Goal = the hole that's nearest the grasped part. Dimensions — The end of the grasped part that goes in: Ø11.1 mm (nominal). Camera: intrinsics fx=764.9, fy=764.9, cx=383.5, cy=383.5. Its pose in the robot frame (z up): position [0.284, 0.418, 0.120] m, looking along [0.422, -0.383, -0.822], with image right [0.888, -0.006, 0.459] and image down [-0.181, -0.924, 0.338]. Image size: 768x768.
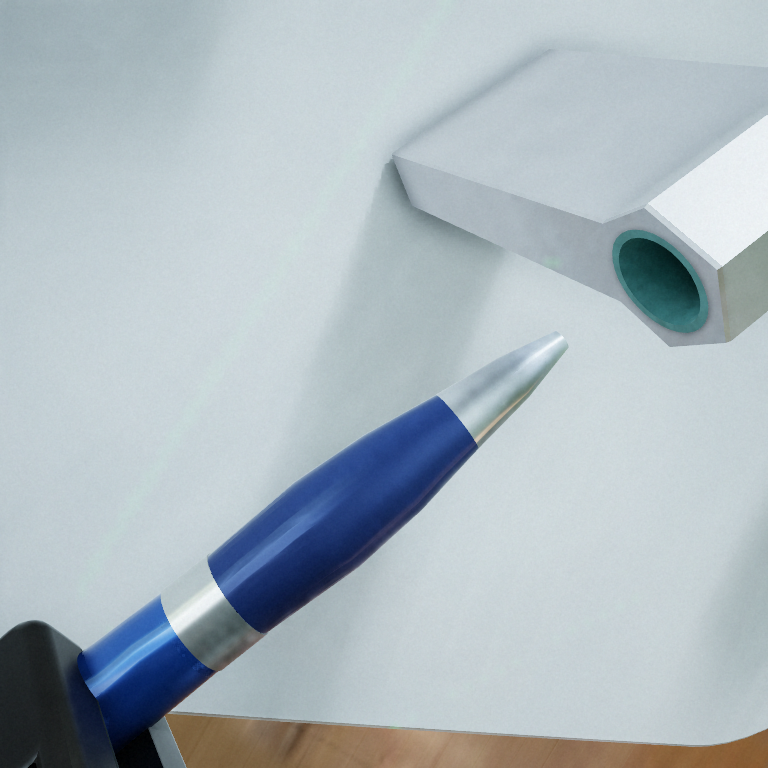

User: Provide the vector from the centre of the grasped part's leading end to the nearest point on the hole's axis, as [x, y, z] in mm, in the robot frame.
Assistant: [0.5, -1.0, 1.0]
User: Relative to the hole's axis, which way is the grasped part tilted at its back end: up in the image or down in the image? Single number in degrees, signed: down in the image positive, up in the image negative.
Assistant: 1
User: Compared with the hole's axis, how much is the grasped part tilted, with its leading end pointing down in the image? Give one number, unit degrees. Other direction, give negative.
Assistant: -1
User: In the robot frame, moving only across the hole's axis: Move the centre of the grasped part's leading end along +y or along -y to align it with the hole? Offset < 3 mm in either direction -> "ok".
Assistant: ok
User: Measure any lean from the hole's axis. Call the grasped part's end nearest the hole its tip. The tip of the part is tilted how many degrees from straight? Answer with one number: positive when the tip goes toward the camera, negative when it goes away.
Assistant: +8°
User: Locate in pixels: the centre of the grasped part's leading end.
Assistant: [561, 339]
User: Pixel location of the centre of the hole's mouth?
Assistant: [657, 282]
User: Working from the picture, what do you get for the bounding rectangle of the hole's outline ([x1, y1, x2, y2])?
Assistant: [619, 238, 700, 325]
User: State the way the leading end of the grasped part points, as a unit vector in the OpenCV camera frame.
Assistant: [0.79, -0.61, 0.07]
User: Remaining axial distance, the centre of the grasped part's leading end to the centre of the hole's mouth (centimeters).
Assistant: 1.4 cm
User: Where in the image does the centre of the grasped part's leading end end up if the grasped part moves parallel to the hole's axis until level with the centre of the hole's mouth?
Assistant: [649, 272]
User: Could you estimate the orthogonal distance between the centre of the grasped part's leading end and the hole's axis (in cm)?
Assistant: 0.2 cm
